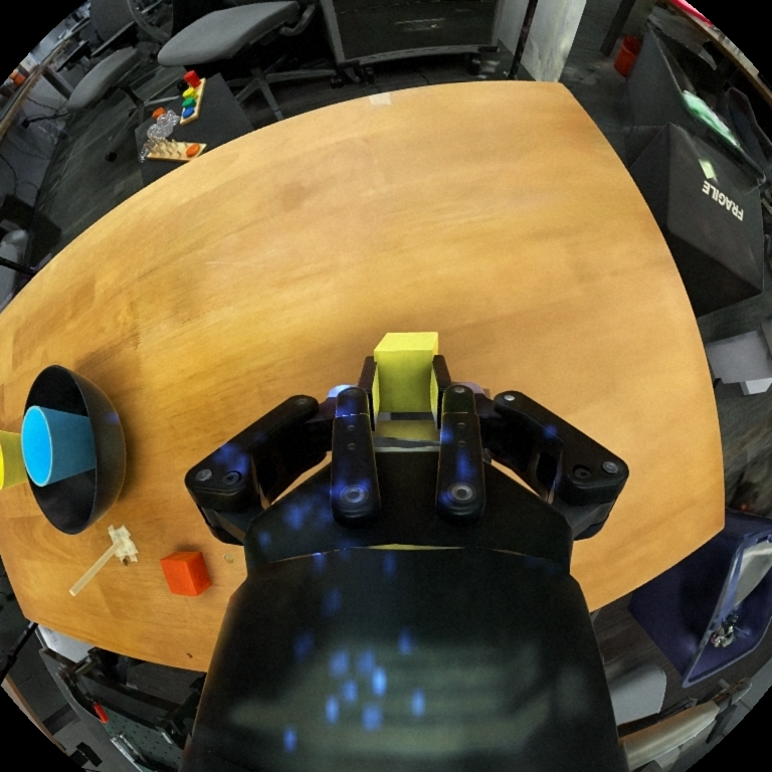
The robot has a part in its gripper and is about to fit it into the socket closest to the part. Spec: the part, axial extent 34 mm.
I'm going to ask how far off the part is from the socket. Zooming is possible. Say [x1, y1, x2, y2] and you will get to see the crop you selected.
[330, 320, 460, 450]
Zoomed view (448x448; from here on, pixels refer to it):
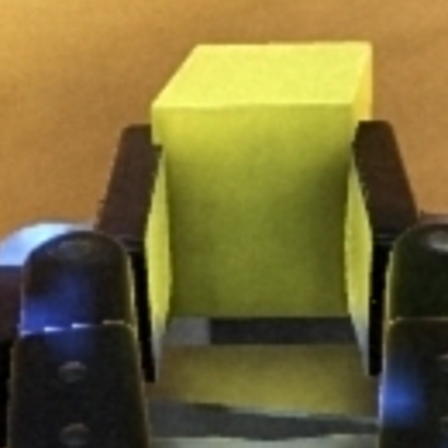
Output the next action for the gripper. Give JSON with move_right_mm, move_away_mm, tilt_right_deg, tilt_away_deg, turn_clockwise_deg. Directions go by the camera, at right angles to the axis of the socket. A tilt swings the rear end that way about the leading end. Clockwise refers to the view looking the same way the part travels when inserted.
{"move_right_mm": 0.3, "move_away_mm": 0.0, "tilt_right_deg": 0, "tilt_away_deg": 0, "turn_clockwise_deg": 0}
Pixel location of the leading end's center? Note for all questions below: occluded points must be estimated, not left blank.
(272, 274)
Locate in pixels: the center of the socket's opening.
(275, 295)
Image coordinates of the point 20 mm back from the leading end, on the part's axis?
(270, 157)
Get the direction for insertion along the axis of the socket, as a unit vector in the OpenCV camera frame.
[0.06, 0.90, 0.44]
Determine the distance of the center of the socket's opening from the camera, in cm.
18.5 cm
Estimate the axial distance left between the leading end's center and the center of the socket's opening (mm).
3.8
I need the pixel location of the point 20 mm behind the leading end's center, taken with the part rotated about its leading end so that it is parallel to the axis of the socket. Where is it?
(269, 157)
